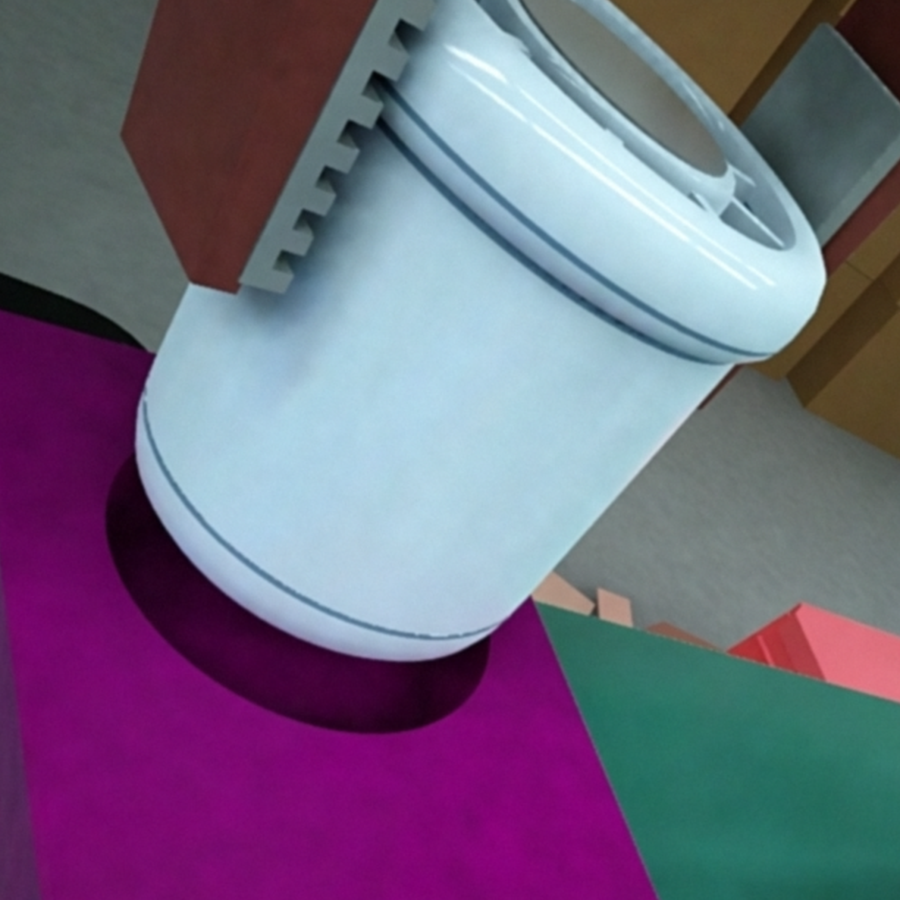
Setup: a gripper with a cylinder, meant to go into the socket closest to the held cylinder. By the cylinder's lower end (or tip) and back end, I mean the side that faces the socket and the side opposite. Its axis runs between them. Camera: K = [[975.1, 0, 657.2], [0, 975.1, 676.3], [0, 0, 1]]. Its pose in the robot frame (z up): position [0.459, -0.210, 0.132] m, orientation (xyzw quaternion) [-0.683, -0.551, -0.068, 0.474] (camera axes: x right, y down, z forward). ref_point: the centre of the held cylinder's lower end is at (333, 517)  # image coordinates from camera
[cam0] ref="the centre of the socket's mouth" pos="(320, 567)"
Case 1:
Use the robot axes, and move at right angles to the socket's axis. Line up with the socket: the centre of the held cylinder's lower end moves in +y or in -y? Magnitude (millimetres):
0.6 mm +y
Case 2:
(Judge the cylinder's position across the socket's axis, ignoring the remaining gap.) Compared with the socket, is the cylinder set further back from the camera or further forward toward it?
Further back
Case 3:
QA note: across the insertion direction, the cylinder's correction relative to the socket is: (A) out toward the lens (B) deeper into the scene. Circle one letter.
A
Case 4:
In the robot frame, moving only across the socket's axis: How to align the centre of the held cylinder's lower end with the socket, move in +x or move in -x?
+x
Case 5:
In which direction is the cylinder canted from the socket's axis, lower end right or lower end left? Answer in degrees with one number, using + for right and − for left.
0
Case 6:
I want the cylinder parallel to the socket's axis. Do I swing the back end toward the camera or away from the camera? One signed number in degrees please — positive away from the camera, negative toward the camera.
0
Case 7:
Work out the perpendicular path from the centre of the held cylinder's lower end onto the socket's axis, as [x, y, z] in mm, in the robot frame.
[2.7, 0.6, 0.0]
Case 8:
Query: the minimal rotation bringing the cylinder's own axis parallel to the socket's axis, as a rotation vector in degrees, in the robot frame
[0, 0, 0]
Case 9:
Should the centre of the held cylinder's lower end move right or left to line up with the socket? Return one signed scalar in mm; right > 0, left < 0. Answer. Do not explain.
2.1
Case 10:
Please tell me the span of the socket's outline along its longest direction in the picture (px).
417
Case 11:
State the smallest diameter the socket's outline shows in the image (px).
262
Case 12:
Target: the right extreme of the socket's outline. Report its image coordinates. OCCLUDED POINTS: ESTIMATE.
(486, 671)
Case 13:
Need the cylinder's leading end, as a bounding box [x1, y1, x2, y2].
[134, 381, 491, 667]
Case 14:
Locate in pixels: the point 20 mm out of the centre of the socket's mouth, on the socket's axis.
(390, 464)
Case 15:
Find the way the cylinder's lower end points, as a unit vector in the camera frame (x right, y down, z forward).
[-0.62, 0.57, 0.54]
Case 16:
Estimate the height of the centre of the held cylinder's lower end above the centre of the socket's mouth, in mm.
6.9
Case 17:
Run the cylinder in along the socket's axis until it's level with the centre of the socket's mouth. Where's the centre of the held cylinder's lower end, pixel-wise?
(311, 551)
